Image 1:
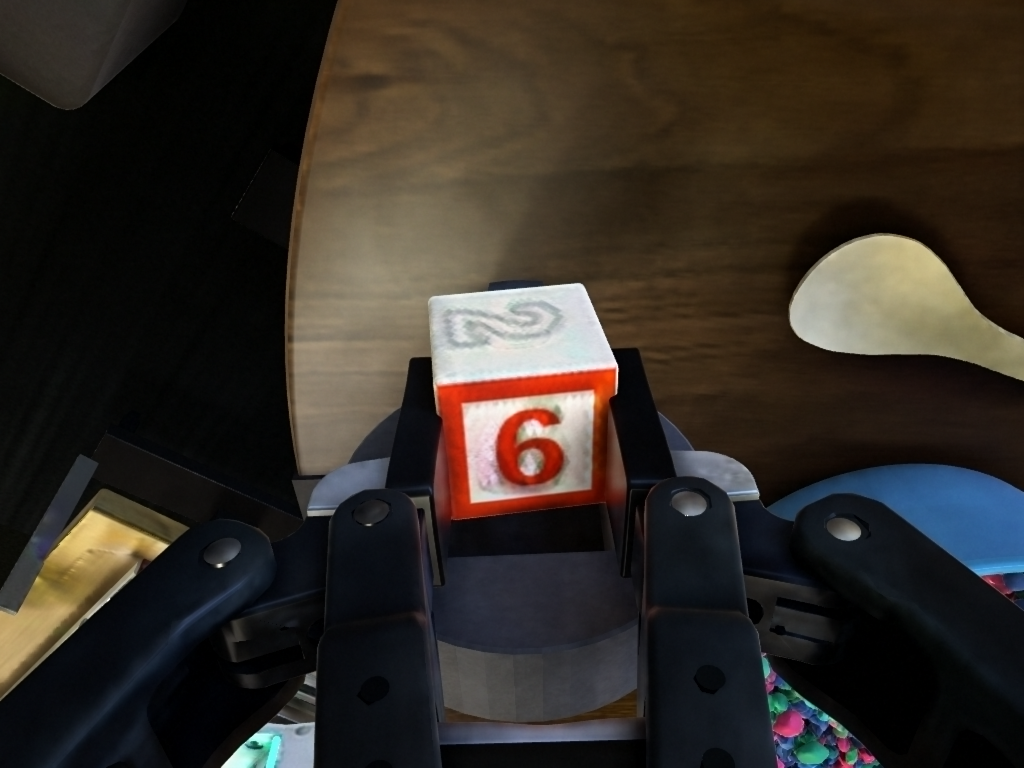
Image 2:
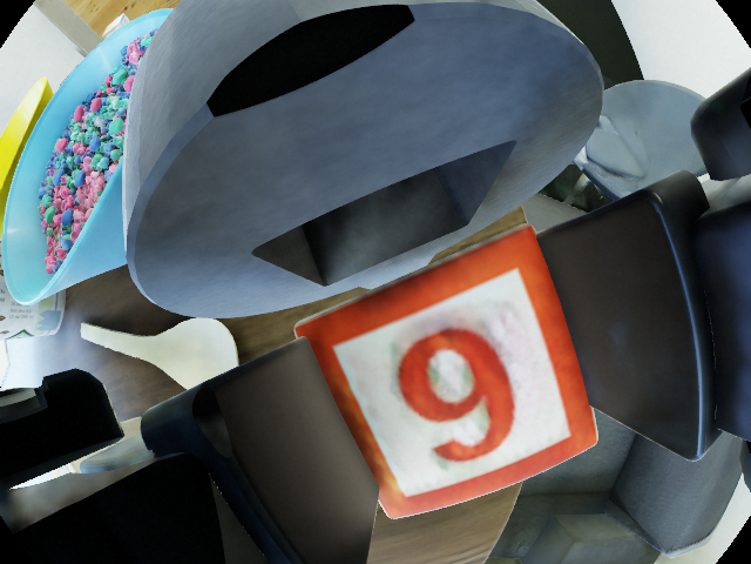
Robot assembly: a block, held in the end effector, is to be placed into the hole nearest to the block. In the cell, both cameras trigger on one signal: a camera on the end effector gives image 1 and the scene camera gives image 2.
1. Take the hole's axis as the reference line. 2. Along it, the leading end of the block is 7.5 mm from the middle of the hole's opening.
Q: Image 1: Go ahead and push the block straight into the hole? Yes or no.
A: No. Swing the block's rear end 6 degrees toward the camera, pivoting on its leading end. Twist it 6 degrees clockwise, as seen from its rear end. Then push it straight in.
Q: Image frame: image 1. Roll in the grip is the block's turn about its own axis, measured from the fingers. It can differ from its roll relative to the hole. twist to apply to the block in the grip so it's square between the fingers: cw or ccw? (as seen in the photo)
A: cw
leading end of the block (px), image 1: (521, 460)
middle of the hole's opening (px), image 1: (522, 485)
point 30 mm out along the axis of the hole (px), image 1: (518, 367)
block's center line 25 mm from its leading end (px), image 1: (517, 349)
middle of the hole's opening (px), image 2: (393, 232)
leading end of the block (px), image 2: (413, 275)
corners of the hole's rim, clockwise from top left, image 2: (244, 251), (519, 138), (467, 226), (325, 287)
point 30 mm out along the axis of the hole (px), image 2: (468, 408)
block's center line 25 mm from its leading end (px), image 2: (470, 417)
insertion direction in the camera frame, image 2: [-0.38, -0.91, 0.16]
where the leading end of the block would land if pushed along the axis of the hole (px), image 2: (393, 232)
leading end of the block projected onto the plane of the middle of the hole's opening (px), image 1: (522, 486)
